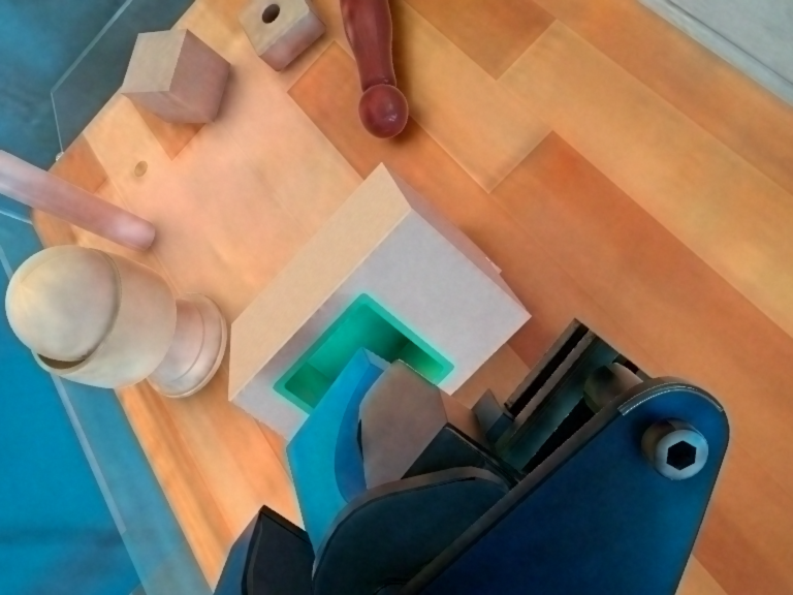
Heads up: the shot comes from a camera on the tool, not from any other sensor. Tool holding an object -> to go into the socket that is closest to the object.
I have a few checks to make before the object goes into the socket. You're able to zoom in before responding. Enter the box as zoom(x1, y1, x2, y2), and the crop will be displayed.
zoom(210, 180, 570, 540)
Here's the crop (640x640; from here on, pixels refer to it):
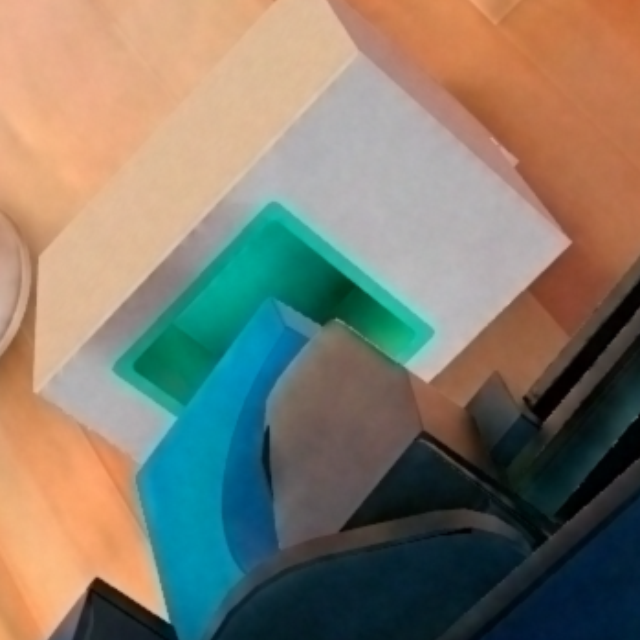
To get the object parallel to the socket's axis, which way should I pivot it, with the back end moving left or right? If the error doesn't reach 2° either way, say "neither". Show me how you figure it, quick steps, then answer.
Leading end at (288, 434)
10 mm back along its center line: (306, 474)
If it were straight, that would be at (299, 478)
The difference has a component of 7.4 px right
At about 8.13 px/mm, that's 7.4 / 8.13 = 0.9 mm
Its back end leans asin(0.9 / 10) = 5° that way, so its leading end points left
Answer: Left
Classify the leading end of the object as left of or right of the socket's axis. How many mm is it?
1.4 mm left
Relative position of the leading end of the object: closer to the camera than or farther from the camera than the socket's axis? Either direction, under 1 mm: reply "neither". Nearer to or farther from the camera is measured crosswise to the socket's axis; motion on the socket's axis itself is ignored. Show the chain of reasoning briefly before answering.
Leading end at (288, 434), socket at (276, 350)
Gap along the axis ≈ 25.4 mm
Pushed straight in, it lands at (263, 339)
Its miss has a component of 13.9 px closer to the camera
Scale that way ≈ 5.91 px/mm
Offset = 13.9 / 5.91 = 2.4 mm
Answer: Closer
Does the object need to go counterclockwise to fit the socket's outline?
No
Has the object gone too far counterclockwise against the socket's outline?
Yes
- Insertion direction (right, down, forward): [-0.17, -0.40, 0.90]
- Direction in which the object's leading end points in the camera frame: [-0.25, -0.35, 0.90]
